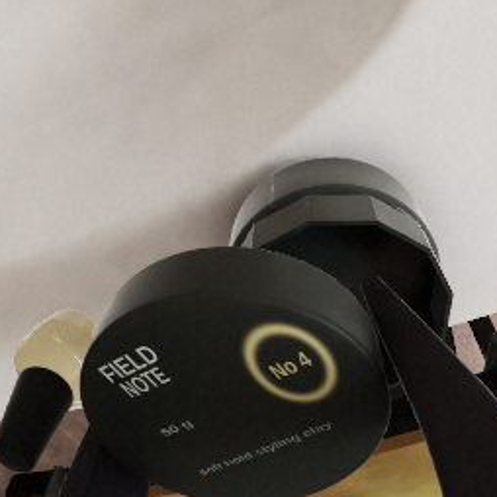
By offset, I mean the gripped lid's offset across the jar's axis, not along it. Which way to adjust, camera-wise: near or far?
Near.
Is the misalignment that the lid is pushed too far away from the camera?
Yes
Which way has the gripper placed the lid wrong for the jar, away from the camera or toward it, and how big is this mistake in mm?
Away from the camera, 1 mm.
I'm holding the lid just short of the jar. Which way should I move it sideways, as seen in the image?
Right.
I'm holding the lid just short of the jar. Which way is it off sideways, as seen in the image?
Left.
